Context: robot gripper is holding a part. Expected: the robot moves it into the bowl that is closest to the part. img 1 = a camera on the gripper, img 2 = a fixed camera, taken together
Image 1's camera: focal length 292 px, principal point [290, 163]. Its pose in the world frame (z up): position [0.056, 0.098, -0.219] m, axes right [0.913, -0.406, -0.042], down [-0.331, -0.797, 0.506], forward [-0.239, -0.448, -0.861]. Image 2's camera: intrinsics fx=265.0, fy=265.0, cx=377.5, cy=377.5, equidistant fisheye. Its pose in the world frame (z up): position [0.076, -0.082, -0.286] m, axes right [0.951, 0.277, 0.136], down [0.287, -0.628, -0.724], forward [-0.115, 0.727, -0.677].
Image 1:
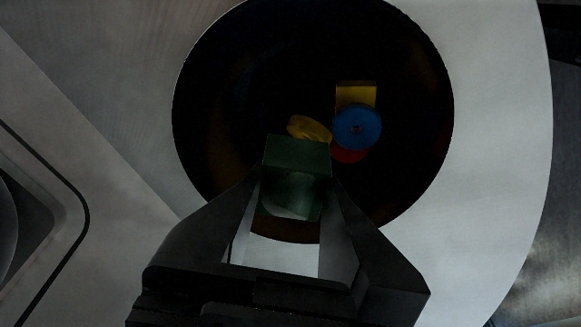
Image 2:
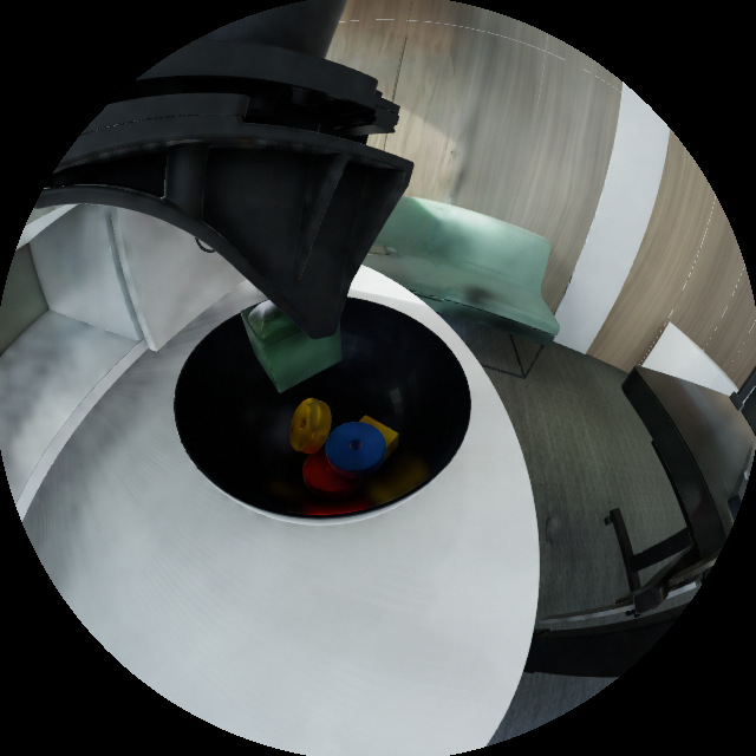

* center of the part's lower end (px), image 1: [293, 162]
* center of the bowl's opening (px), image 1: [309, 145]
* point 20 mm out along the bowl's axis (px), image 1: [309, 161]
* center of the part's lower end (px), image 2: [296, 356]
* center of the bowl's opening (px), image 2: [321, 362]
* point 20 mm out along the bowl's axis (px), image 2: [321, 332]
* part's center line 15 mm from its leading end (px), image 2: [291, 335]
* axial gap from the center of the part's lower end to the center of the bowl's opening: 3.7 mm
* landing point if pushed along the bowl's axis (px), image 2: [296, 361]
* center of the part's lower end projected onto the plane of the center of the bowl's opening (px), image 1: [293, 159]
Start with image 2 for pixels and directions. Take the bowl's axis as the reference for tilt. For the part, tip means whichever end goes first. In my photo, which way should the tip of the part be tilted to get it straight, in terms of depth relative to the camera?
Toward the camera
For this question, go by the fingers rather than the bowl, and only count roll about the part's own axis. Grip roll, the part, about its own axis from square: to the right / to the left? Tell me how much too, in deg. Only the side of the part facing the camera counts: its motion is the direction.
right, 1 degree
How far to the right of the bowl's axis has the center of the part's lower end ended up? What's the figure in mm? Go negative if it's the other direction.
-14.2
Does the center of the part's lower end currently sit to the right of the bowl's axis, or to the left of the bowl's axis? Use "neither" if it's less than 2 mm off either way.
left
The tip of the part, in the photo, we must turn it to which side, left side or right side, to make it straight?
left
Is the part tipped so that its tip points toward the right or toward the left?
Its tip points toward the right.
